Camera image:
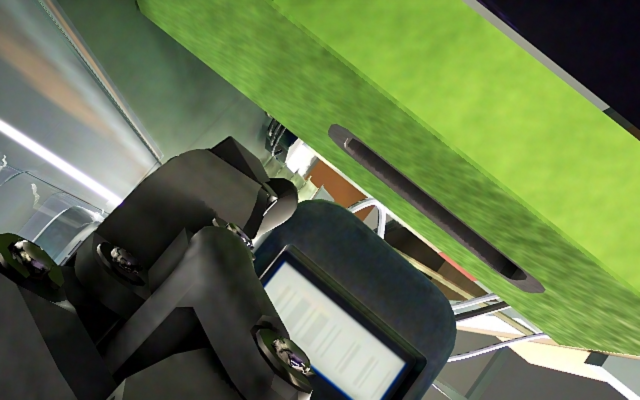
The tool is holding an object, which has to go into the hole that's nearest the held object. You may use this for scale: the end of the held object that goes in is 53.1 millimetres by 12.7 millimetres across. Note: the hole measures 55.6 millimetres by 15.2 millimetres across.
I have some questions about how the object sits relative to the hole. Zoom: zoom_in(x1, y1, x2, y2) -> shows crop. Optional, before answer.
zoom_in(250, 10, 640, 400)
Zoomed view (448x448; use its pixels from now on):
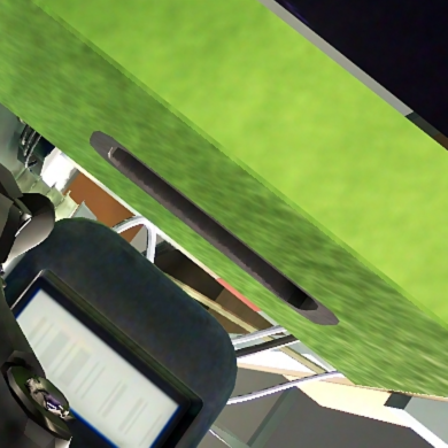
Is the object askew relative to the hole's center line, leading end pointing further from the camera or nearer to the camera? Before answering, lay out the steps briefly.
If it were straight, the object would be seen about 79° from end-on
It's seen about 75° from end-on
Its back end leans 79 - 75 = 4° nearer to the camera, so its leading end points further from the camera
Answer: further
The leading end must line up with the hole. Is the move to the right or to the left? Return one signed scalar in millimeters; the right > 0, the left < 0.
2.4
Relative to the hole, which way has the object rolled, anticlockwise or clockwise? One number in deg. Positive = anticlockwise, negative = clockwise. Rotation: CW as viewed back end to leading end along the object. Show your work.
Across its leading end, its midline runs from (92, 215) to (229, 333)
Matched to the hole, that would run from (90, 217) to (234, 333)
So it's rolled about 8° clockwise
Answer: -8
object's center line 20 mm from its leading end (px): (105, 350)
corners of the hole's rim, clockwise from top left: (115, 142), (325, 309), (297, 311), (105, 158)
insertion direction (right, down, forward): [0.61, -0.77, 0.18]
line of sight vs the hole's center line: 75 deg
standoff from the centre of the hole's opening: 14.7 mm
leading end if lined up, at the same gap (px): (170, 283)
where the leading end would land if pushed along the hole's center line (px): (202, 221)
